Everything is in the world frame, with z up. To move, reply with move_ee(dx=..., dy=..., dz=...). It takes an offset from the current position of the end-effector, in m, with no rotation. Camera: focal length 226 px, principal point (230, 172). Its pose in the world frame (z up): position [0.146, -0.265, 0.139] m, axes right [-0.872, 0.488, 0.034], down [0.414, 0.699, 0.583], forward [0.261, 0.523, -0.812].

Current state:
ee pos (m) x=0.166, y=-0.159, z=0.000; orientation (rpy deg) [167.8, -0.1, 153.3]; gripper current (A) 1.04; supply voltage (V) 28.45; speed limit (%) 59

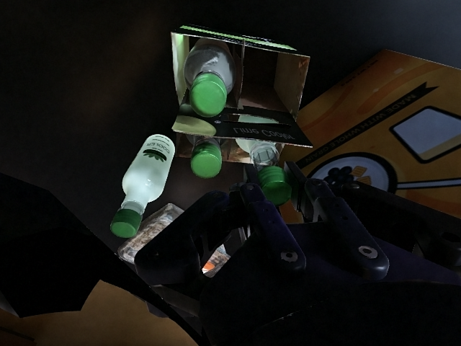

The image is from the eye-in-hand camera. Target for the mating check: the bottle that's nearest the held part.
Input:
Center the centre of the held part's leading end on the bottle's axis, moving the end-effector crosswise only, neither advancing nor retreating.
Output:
move_ee(dx=0.000, dy=0.004, dz=0.000)
